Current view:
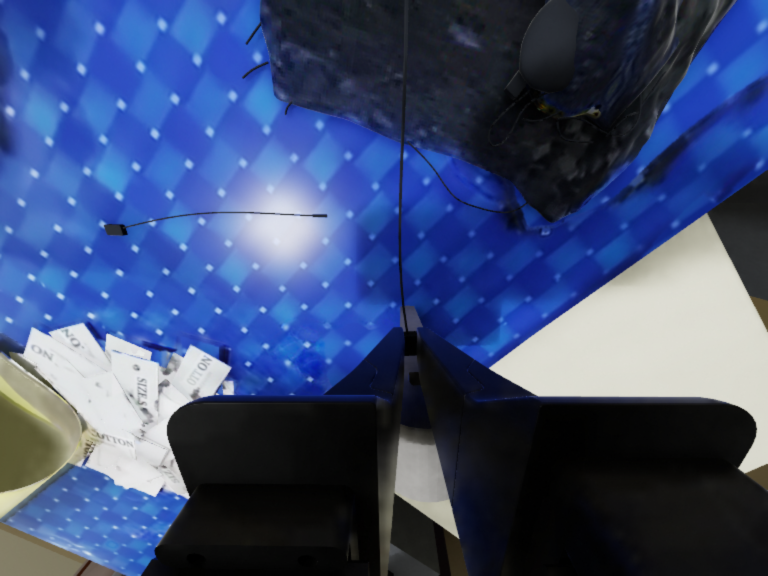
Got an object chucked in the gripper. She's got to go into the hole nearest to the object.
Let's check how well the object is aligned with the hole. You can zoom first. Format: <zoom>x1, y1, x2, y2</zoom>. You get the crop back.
<zoom>330, 270, 480, 420</zoom>
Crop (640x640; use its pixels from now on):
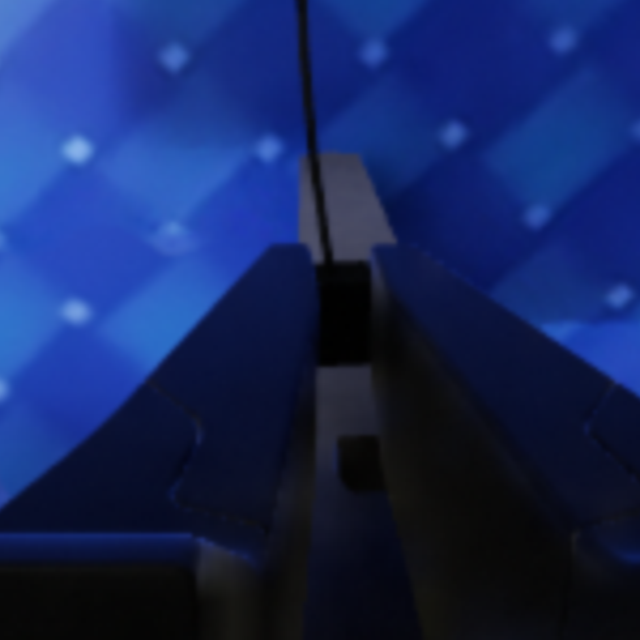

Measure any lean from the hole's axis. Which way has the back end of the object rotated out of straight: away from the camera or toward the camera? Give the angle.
Toward the camera, 8.1°

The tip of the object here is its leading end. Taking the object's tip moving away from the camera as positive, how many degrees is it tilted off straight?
8.1°

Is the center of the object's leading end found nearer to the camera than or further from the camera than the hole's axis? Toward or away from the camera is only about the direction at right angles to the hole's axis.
Further

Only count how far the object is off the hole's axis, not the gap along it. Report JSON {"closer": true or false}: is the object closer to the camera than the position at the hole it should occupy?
{"closer": false}

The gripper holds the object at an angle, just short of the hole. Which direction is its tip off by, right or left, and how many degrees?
Left, 3.7 degrees

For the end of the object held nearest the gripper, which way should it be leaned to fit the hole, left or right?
left

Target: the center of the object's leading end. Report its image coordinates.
[337, 357]

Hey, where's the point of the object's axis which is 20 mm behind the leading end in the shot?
[344, 195]

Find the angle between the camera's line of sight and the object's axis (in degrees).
47.0

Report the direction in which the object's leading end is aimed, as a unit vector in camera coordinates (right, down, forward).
[0.02, 0.88, 0.48]

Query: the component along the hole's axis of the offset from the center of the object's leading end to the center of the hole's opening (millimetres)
10.8

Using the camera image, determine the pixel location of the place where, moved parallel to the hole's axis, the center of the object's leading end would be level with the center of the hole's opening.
[340, 444]

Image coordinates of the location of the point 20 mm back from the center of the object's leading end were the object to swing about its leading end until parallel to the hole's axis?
[330, 179]
